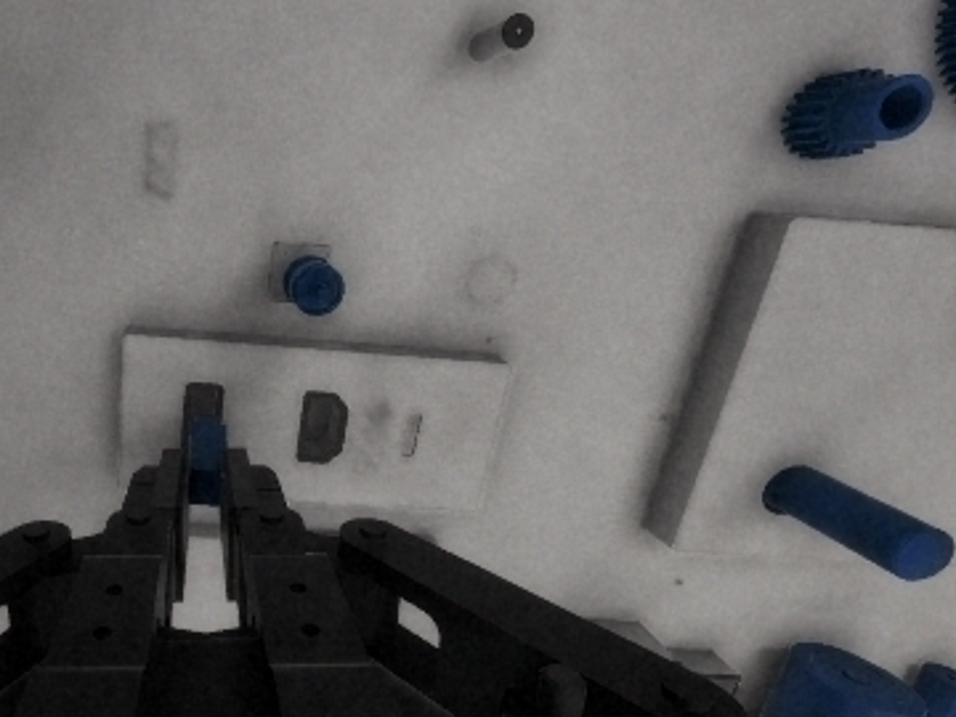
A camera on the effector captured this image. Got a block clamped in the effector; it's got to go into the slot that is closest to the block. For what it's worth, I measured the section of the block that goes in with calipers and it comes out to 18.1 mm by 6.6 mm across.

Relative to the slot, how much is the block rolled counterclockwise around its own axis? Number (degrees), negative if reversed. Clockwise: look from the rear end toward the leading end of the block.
-2

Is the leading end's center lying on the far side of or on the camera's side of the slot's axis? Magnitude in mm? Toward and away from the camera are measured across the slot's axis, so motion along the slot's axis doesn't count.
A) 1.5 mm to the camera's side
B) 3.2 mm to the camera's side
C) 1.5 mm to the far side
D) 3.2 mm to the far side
D

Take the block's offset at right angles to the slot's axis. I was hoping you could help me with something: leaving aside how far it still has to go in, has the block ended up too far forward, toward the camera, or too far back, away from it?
back
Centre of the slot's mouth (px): x=202, y=420
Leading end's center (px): x=203, y=442
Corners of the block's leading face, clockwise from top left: x=195, y=413, x=218, y=415, x=211, y=471, x=189, y=470
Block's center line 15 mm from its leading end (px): x=205, y=466
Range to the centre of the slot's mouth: 18.1 cm
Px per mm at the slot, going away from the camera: 3.1
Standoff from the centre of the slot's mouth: 9.2 mm
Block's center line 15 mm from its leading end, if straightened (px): x=204, y=466
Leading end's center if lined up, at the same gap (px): x=202, y=432
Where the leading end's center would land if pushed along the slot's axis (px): x=203, y=430
